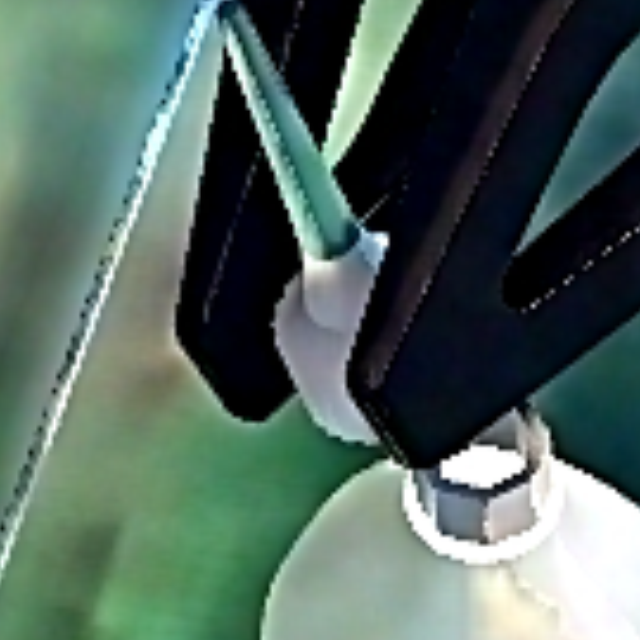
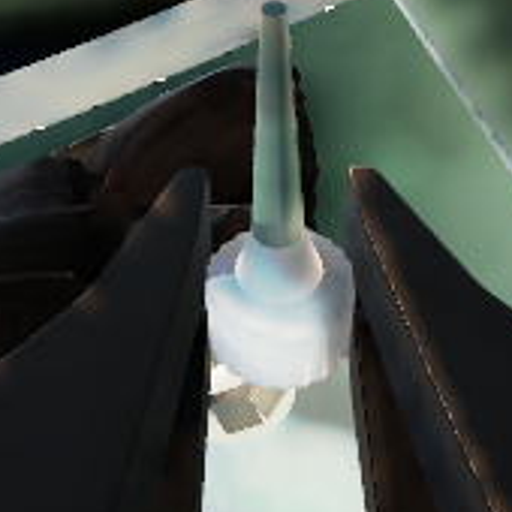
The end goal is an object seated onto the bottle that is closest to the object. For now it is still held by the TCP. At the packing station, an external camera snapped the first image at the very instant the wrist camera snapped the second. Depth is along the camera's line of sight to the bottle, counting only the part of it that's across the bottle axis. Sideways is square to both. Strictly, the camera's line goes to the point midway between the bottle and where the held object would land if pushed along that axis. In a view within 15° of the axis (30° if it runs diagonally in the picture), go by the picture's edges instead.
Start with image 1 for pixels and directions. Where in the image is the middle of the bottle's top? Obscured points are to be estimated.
(479, 442)

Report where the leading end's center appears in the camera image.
(392, 374)

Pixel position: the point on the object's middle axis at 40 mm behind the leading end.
(253, 65)

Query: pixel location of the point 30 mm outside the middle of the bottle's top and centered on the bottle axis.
(462, 241)

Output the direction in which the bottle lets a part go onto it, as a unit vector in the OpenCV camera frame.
[0.06, 0.54, 0.84]

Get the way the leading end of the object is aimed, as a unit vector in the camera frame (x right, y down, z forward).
[0.28, 0.61, 0.74]

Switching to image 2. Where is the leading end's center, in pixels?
(280, 331)

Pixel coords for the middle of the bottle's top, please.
(217, 360)

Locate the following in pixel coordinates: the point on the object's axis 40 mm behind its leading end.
(274, 68)

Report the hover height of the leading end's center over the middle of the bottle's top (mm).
4.4 mm

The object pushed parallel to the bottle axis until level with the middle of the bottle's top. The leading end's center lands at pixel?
(290, 350)

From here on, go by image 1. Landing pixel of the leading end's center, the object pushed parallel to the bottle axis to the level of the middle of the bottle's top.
(395, 402)

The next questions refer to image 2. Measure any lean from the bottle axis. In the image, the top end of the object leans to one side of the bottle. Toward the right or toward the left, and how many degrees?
Toward the right, 13.4°

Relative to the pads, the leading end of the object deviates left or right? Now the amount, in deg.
right, 1.3 deg
